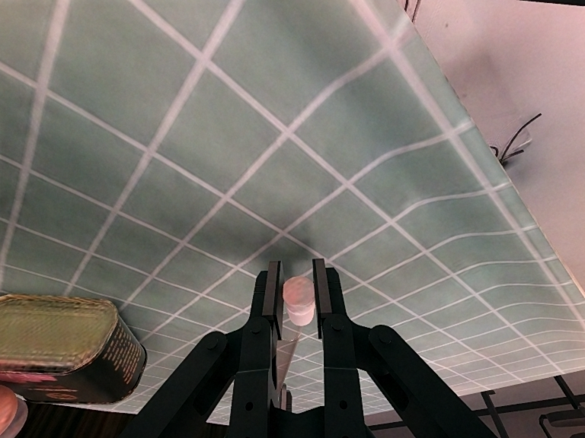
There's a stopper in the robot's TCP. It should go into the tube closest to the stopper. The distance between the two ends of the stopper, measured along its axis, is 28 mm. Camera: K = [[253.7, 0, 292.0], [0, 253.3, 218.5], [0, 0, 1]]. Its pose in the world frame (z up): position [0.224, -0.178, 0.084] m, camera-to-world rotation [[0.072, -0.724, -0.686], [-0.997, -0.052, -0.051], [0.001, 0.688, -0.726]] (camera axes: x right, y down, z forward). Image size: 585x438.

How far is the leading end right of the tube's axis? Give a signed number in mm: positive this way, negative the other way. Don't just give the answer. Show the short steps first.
Leading end at (301, 314), tube at (288, 325)
Gap along the axis ≈ 13.2 mm
Pushed straight in, it lands at (298, 323)
Its miss has a component of 8.9 px right
Scale that way ≈ 1.48 px/mm
Offset = 8.9 / 1.48 = 6.0 mm
Answer: 6.0
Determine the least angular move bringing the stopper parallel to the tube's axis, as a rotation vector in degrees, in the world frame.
[0, -3, -12]
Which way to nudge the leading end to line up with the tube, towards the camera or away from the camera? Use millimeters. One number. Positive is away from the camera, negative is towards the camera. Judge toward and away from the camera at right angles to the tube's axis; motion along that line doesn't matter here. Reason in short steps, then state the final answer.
Leading end at (301, 314), tube at (288, 325)
Gap along the axis ≈ 13.2 mm
Pushed straight in, it lands at (298, 323)
Its miss has a component of 5.6 px away from the camera
Scale that way ≈ 1.43 px/mm
Offset = 5.6 / 1.43 = 3.9 mm
Answer: -3.9
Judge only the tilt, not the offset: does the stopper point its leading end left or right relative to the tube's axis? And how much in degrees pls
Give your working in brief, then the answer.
Leading end at (301, 314)
20 mm back along its center line: (299, 297)
If it were straight, that would be at (306, 299)
The difference has a component of 6.9 px left
At about 1.69 px/mm, that's 6.9 / 1.69 = 4.1 mm
Its back end leans asin(4.1 / 20) = 12° that way, so its leading end points right
Answer: 12 degrees right
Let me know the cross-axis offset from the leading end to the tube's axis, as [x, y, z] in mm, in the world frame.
[0.4, 6.8, 2.1]
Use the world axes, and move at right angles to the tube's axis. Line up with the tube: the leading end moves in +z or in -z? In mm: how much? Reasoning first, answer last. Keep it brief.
Move right ≈ -6.0 mm, along [-0.05, -0.96, 0.28]
Move away from the camera ≈ -3.9 mm, along [-0.02, -0.28, -0.96]
z: -6.0 × 0.28 + -3.9 × -0.96 = 2.1 mm
Answer: 2.1 mm +z
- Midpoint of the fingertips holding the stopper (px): (297, 279)
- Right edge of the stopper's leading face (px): (313, 317)
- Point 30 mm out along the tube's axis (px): (294, 304)
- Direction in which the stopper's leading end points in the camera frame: [0.08, 0.76, 0.65]
